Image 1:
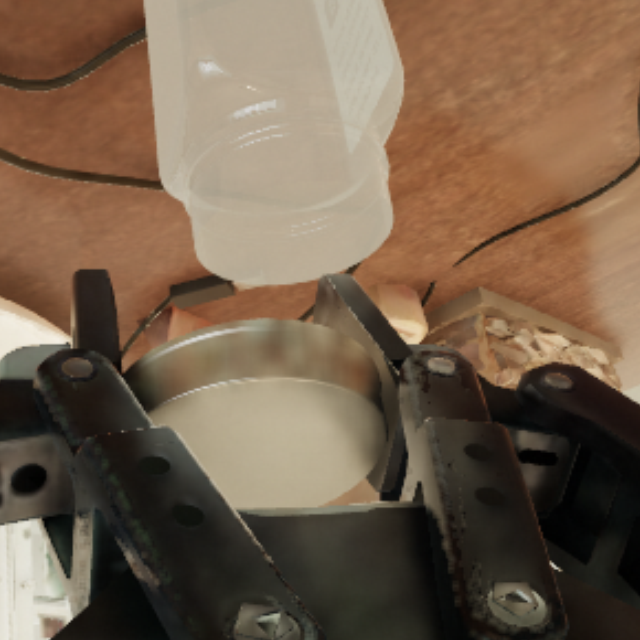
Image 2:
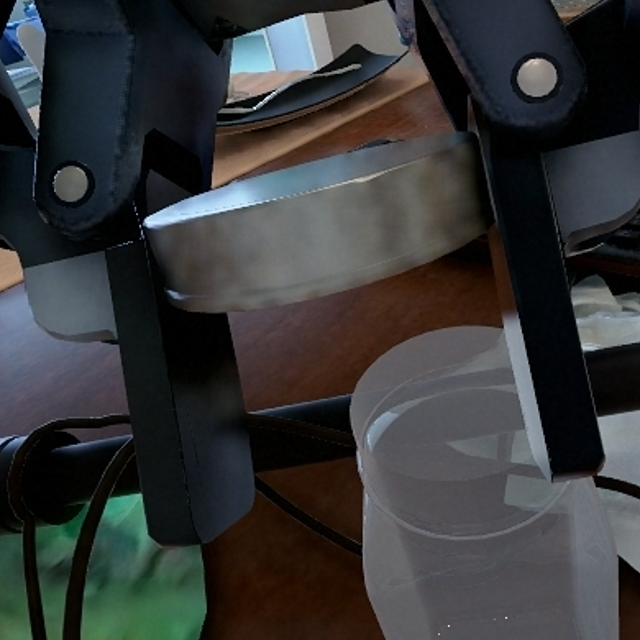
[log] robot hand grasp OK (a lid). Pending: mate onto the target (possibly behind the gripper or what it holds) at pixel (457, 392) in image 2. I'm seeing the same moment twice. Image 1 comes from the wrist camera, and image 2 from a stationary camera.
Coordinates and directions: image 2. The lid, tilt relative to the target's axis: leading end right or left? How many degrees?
2° right
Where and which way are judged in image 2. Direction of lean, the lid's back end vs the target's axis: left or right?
left
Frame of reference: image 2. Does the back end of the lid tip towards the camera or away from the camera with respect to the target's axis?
away
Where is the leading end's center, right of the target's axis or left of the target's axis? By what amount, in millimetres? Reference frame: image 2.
13.2 mm left
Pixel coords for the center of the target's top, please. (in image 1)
[295, 238]
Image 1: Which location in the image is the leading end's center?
[243, 406]
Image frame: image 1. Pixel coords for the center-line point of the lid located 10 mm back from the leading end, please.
[250, 458]
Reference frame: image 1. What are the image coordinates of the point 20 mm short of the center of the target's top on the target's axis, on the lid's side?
[313, 341]
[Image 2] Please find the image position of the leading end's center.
[335, 248]
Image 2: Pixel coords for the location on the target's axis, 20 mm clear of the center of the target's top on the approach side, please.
[441, 291]
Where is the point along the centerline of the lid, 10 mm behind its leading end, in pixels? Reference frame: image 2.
[315, 175]
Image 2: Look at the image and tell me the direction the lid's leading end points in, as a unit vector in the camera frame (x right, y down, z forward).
[0.23, 0.92, 0.32]
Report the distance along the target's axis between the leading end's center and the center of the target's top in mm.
30.6 mm
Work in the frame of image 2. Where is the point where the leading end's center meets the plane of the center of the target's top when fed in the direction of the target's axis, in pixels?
[378, 410]
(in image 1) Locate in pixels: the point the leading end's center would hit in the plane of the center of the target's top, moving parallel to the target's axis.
[222, 243]
